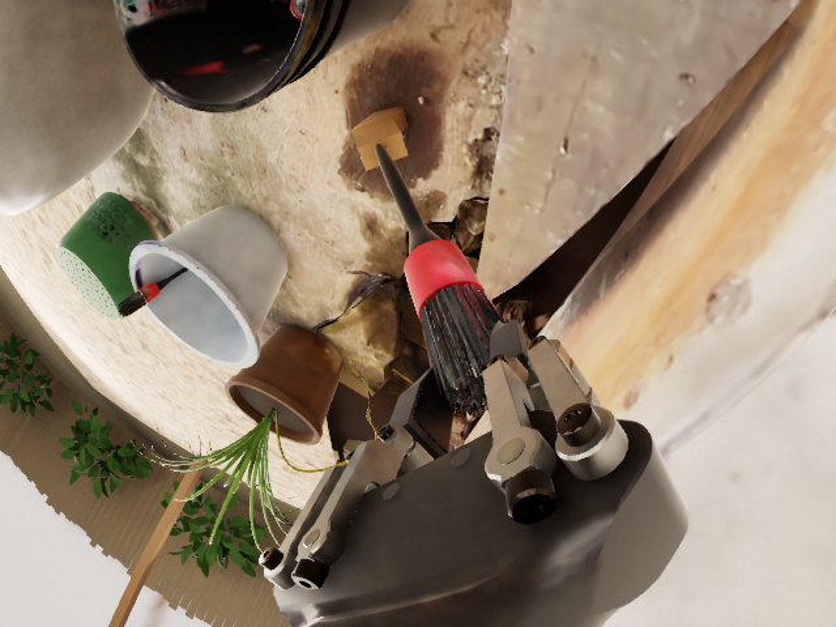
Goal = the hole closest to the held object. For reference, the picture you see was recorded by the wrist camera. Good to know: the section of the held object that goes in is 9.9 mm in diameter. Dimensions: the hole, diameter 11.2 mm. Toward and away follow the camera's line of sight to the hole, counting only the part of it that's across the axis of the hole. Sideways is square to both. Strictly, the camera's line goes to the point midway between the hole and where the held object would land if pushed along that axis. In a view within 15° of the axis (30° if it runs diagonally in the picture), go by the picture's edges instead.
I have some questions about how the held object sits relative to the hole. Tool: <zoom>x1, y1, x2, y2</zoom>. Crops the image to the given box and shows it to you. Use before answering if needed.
<zoom>310, 40, 450, 180</zoom>
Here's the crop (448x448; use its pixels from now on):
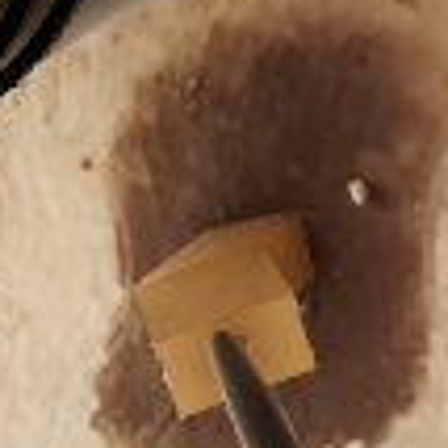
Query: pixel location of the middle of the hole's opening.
(229, 353)
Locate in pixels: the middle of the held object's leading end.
(219, 335)
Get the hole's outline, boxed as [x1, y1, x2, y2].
[207, 332, 251, 373]
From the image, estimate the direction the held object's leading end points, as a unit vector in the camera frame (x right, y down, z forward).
[-0.27, -0.74, 0.62]
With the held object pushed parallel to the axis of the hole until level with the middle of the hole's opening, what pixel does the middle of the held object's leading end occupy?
(216, 330)
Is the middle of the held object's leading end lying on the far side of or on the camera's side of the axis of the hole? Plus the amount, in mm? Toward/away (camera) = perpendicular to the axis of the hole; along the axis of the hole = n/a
Camera's side, 7.2 mm
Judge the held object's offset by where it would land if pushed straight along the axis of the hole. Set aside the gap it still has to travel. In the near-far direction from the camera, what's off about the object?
It's too near the camera.
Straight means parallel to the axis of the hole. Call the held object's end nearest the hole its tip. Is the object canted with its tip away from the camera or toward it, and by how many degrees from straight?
Tip toward the camera, 4°
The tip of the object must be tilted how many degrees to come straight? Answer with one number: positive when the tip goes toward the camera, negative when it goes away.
-4°
